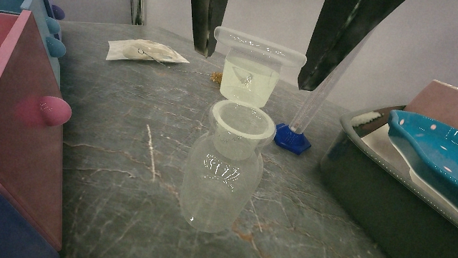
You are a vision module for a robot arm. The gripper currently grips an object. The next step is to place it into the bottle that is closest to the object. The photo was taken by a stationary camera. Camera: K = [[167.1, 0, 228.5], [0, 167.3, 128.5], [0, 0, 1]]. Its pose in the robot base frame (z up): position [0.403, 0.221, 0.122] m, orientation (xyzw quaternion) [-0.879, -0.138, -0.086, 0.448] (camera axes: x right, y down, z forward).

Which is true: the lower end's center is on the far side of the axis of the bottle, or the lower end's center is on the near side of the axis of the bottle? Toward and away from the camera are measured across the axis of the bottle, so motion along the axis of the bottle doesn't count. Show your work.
Lower end at (242, 96), bottle at (244, 117)
Gap along the axis ≈ 8.9 mm
Pushed straight in, it lands at (237, 111)
Its miss has a component of 2.4 px to the far side
Scale that way ≈ 1.0 px/mm
Offset = 2.4 / 1.0 = 2.4 mm
Final answer: far side

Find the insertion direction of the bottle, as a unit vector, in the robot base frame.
[0.00, 0.00, -1.00]

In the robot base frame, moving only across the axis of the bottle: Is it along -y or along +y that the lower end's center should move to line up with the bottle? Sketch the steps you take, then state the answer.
Move right ≈ 4.4 mm, along [1.00, -0.08, 0.00]
Move to the far side ≈ -2.4 mm, along [0.08, 1.00, 0.00]
y: 4.4 × -0.08 + -2.4 × 1.0 = -2.8 mm
Final answer: -y

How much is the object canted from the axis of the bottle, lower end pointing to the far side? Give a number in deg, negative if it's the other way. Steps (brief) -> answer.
Lower end at (242, 96)
20 mm back along its center line: (258, 51)
If it were straight, that would be at (258, 52)
The difference has a component of 0.7 px to the far side
At about 0.46 px/mm, that's 0.7 / 0.46 = 1.5 mm
Its top leans asin(1.5 / 20) = 4° that way, so its lower end points to the near side
Final answer: -4

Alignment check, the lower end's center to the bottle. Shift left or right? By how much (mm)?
right, 4.4 mm

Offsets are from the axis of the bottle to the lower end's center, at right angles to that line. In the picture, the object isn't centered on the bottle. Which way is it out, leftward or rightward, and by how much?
Leftward, 4.4 mm

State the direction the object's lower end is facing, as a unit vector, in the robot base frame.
[0.01, -0.07, -1.00]
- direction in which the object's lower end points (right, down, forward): [-0.27, 0.81, 0.52]
